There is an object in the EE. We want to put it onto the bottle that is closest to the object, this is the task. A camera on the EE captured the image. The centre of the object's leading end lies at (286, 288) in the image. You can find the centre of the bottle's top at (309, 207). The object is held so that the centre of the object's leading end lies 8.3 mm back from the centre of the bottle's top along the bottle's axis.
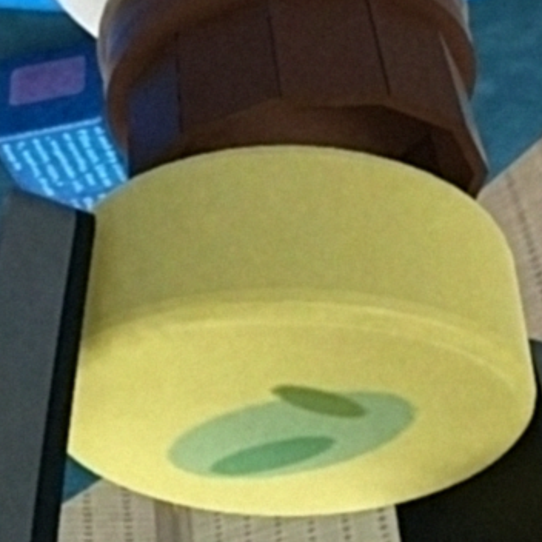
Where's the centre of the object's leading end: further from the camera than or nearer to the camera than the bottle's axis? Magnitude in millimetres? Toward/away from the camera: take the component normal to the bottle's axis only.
0.4 mm nearer

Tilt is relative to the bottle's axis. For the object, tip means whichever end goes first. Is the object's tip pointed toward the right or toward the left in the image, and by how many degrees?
Toward the right, 6°

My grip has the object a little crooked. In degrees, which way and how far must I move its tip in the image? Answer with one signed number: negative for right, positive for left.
6°

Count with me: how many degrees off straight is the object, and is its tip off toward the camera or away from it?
7 degrees, away from the camera.

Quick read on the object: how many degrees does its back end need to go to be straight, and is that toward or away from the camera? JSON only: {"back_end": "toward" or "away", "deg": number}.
{"back_end": "away", "deg": 7}

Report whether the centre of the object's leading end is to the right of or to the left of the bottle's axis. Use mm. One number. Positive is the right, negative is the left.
-3.2

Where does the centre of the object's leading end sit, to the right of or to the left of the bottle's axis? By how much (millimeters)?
3.2 mm left
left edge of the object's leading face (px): (69, 294)
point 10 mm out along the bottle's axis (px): (324, 301)
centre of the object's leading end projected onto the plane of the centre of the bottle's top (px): (276, 209)
